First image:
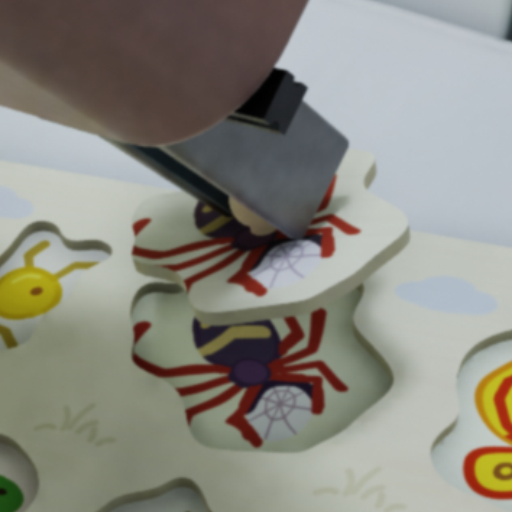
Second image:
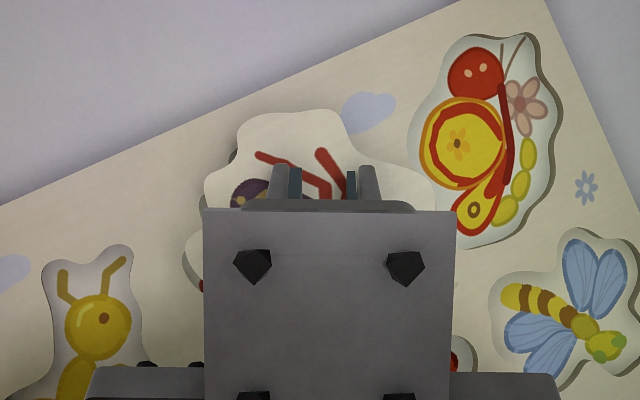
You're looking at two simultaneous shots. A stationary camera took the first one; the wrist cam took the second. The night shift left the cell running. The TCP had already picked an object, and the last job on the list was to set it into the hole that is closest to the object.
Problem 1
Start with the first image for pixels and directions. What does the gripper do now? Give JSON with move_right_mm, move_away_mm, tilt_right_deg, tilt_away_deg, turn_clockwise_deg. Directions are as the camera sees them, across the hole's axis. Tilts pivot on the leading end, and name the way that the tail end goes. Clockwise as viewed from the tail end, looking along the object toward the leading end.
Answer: {"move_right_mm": -1.0, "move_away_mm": -4.7, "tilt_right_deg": 12, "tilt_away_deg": -11, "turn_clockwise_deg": 0}
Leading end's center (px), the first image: (262, 235)
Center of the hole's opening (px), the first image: (256, 344)
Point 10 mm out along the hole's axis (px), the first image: (256, 314)
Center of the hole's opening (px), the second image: (294, 243)
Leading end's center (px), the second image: (313, 230)
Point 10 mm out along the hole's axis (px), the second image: (302, 244)
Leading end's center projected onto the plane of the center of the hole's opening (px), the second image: (286, 230)
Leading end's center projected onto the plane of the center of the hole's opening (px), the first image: (260, 329)

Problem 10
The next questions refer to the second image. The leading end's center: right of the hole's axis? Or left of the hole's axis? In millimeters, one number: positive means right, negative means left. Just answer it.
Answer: -2.4

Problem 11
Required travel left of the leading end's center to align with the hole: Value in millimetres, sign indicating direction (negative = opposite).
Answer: -2.4
